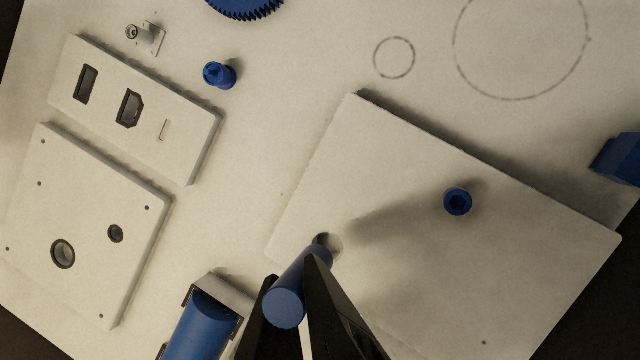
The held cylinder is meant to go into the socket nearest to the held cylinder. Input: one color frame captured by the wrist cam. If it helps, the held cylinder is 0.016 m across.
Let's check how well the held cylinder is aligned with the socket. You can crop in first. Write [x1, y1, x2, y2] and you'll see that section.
[270, 200, 390, 320]
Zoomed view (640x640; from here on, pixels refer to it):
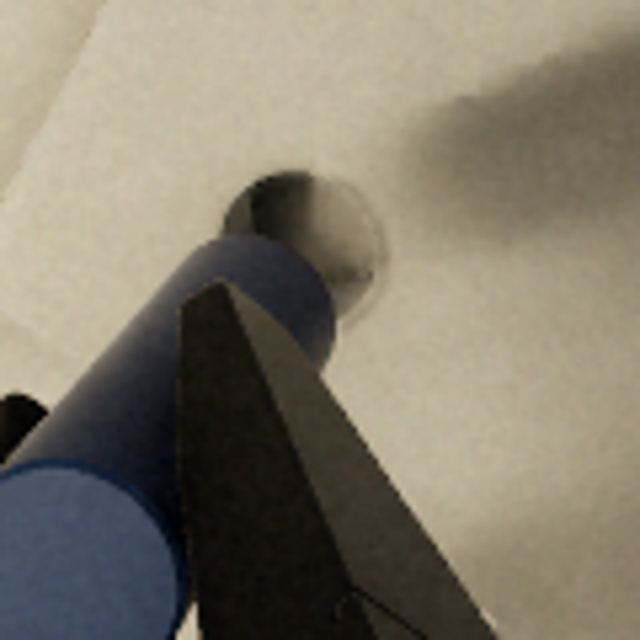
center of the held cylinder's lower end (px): x=250, y=317
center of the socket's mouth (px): x=297, y=250
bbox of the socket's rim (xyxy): [220, 172, 375, 326]
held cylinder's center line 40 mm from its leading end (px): x=111, y=515
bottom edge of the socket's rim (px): x=297, y=327
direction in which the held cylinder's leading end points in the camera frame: [0.24, -0.13, 0.96]
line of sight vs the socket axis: 21.5 degrees
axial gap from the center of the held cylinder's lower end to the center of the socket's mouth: 29 mm
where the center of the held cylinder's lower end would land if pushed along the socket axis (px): x=314, y=226
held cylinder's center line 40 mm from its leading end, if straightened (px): x=115, y=510
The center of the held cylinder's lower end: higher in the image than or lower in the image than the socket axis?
higher
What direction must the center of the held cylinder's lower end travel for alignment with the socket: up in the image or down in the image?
down
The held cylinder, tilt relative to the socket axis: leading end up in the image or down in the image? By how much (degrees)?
up, 0.6 degrees
